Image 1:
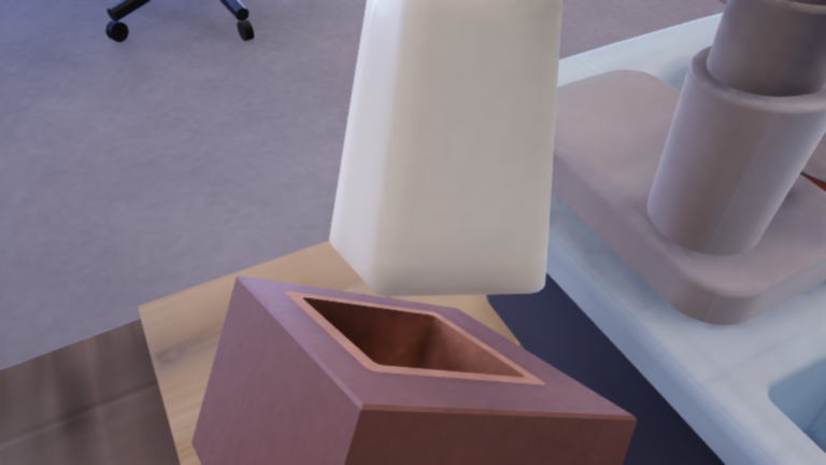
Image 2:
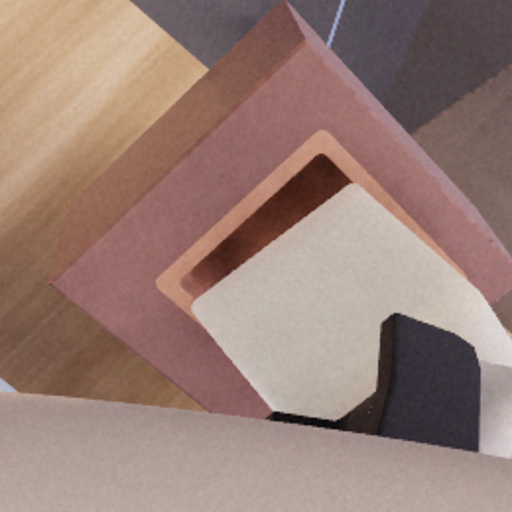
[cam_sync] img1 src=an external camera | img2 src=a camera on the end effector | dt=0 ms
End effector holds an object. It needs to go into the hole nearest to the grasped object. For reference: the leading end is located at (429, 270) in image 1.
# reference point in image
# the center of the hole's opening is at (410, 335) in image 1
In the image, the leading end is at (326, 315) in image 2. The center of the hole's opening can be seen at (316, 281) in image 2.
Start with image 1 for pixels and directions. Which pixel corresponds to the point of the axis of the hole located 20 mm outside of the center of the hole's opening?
(437, 246)

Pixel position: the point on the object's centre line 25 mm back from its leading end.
(442, 152)

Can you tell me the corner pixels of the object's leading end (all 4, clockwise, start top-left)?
(328, 247), (468, 248), (545, 296), (375, 300)

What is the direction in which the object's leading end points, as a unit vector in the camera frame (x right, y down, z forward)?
[-0.10, 0.97, 0.22]

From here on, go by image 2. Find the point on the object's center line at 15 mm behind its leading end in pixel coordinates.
(351, 341)

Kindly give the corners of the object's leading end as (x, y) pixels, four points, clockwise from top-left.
(186, 303), (351, 178), (452, 327), (303, 445)

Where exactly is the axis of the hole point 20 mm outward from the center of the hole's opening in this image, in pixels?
(329, 328)

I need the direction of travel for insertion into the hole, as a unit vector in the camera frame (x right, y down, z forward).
[-0.20, -0.43, 0.88]

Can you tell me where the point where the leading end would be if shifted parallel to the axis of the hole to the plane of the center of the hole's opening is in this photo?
(317, 282)

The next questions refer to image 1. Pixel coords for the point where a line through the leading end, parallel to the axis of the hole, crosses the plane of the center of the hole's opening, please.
(409, 335)

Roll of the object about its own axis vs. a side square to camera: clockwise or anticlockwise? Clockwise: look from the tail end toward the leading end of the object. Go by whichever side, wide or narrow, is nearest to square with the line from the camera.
anticlockwise

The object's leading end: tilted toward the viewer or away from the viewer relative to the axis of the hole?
away

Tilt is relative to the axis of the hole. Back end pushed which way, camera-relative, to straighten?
Away from the camera.

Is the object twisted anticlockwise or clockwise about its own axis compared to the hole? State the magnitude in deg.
9.6° clockwise

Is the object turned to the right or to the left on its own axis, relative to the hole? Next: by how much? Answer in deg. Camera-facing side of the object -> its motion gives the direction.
9.6° left

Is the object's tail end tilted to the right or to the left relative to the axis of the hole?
left

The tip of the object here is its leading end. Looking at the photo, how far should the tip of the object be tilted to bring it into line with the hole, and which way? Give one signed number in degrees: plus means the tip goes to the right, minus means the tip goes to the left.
-10.0°

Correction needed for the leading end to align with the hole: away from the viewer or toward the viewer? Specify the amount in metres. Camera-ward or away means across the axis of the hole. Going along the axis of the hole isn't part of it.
0.0002 m toward

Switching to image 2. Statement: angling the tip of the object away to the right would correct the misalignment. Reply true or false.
true

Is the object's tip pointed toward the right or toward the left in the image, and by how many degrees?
Toward the left, 10.9°
